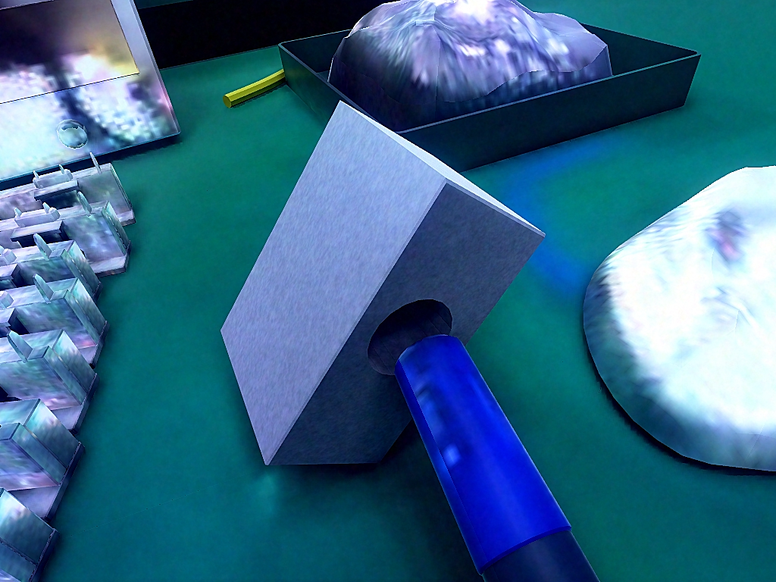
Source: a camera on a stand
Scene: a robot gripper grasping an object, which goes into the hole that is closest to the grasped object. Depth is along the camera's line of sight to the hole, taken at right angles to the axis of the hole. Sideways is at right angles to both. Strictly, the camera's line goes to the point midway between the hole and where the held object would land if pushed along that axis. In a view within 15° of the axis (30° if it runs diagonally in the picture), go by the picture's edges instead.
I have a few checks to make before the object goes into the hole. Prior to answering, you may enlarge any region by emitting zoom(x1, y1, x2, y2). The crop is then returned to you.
zoom(250, 172, 660, 582)
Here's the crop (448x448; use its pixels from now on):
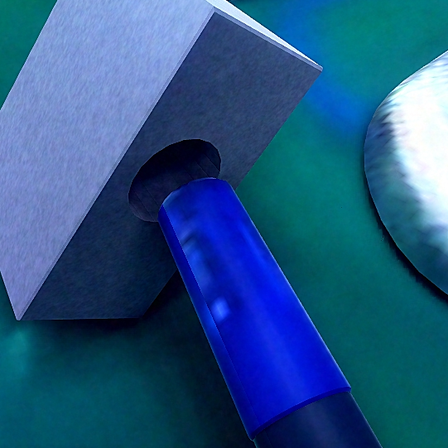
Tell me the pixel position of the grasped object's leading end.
(193, 201)
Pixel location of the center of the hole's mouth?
(176, 182)
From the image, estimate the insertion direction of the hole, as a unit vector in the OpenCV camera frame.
[-0.45, -0.56, 0.70]
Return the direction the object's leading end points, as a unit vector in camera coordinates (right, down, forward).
[-0.34, -0.69, 0.63]
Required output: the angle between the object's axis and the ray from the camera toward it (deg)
60°
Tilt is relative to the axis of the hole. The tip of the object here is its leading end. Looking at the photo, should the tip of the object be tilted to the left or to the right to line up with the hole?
To the left.
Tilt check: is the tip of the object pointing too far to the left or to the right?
right
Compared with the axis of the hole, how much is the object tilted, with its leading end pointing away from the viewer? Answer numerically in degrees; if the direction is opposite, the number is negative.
-4
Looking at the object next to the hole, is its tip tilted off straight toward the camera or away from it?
Its tip is tilted off toward the camera.
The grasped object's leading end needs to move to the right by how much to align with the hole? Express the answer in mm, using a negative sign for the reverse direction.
-0.4
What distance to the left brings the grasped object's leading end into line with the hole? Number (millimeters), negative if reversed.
0.4
